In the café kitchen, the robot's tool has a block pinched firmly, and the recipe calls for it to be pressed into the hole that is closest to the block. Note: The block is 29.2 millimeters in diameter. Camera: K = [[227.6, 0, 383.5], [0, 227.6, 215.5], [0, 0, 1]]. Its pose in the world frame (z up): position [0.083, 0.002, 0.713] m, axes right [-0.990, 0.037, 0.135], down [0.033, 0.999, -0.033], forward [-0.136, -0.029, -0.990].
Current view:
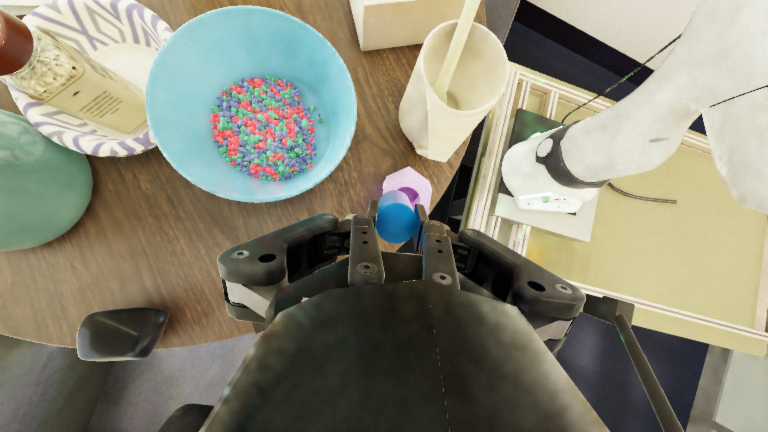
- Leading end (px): (394,205)
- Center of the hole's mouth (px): (405,201)
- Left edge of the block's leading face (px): (378,204)
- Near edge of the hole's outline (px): (407,186)
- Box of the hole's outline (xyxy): [391, 186, 420, 214]
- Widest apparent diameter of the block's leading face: 31 px
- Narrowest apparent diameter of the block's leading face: 30 px
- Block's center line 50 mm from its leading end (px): (395,220)
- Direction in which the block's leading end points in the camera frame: [0.03, -0.26, 0.97]

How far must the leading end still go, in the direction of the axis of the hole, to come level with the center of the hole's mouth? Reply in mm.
Can't tell exactly from this far: roughly 19 to 43 mm. A closer look would settle it.
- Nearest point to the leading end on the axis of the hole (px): (405,208)
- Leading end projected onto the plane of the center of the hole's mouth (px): (395,198)
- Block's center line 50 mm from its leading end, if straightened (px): (390,228)

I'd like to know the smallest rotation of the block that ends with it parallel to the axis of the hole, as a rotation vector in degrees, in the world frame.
[-7, 4, 0]

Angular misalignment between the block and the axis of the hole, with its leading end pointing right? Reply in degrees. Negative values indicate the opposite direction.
-4

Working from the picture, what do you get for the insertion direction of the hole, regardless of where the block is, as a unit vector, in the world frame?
[-0.24, -0.40, -0.89]

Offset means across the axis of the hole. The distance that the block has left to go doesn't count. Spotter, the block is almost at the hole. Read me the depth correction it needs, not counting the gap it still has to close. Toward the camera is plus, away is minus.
-2.0 mm

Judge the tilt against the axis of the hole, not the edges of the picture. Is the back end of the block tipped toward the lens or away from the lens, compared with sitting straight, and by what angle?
Toward the lens, 8°

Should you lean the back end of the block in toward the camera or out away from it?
away

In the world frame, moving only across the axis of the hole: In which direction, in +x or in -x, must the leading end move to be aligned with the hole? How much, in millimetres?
-x, 10.1 mm
